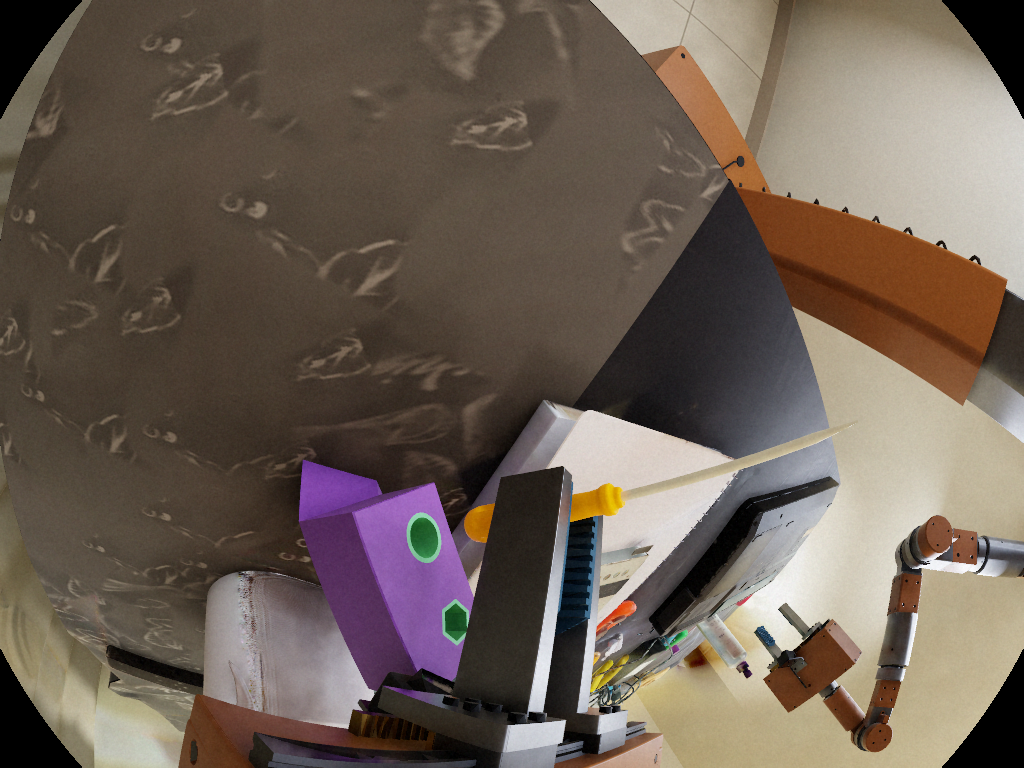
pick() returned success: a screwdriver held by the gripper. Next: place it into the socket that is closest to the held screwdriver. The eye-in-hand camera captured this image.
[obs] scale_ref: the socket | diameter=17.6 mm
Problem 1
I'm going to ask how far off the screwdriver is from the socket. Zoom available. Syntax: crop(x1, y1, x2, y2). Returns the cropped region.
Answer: crop(370, 480, 500, 610)
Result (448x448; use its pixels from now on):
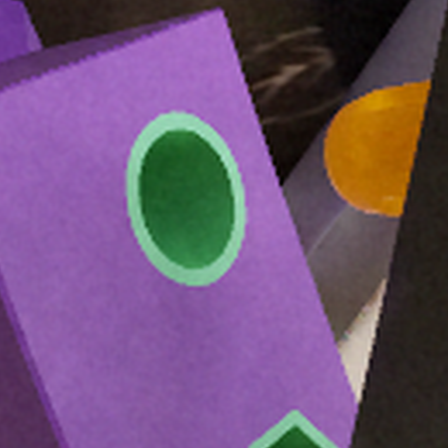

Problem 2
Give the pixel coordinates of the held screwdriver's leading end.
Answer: [346, 159]

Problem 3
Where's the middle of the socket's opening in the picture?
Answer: [188, 198]

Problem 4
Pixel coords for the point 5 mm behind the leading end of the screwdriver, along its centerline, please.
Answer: [382, 154]

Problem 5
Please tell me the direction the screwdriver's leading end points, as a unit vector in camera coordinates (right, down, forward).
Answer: [-0.83, 0.32, 0.46]

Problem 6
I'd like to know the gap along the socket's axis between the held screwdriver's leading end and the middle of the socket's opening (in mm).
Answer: 27.0

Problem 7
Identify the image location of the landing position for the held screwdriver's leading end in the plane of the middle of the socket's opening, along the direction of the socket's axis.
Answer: [163, 188]

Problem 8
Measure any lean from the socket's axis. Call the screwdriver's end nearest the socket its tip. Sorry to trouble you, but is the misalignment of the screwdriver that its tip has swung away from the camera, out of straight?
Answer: Yes

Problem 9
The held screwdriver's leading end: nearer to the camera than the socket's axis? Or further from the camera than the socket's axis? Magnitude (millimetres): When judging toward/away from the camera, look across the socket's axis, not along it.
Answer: 4.1 mm nearer
